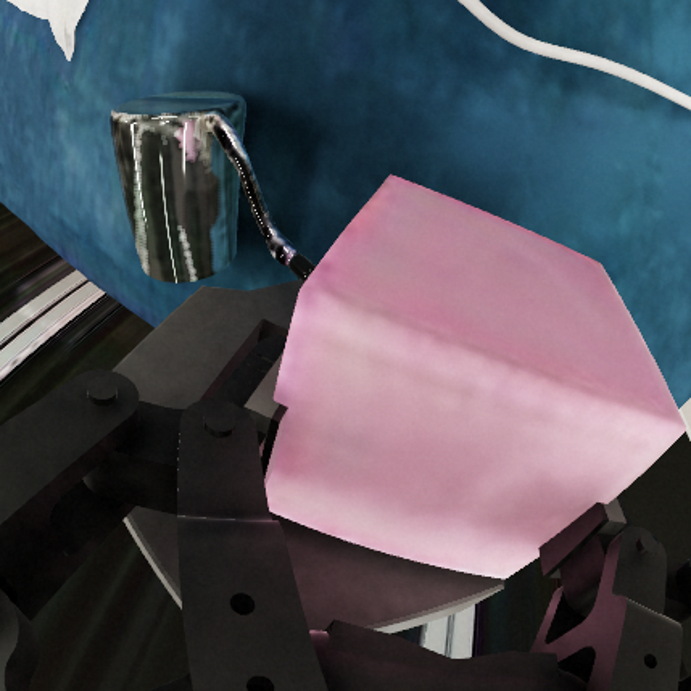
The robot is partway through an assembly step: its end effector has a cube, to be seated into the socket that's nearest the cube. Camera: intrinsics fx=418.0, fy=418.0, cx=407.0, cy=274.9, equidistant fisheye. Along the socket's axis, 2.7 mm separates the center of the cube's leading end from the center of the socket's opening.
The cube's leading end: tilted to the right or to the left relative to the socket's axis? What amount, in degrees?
0°
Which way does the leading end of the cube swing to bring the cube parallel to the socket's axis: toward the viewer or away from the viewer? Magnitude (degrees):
0°
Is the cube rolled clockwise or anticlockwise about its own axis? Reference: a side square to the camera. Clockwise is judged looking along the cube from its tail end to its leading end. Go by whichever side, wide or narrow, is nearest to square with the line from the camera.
anticlockwise
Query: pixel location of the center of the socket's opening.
[318, 420]
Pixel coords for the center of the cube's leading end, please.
[404, 454]
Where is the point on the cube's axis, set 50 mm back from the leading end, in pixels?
[476, 336]
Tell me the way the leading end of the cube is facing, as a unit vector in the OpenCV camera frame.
[-0.34, 0.81, 0.47]
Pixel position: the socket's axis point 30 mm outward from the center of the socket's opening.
[342, 353]
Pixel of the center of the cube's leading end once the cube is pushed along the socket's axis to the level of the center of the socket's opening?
[401, 459]
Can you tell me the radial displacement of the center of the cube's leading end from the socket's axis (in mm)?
28 mm
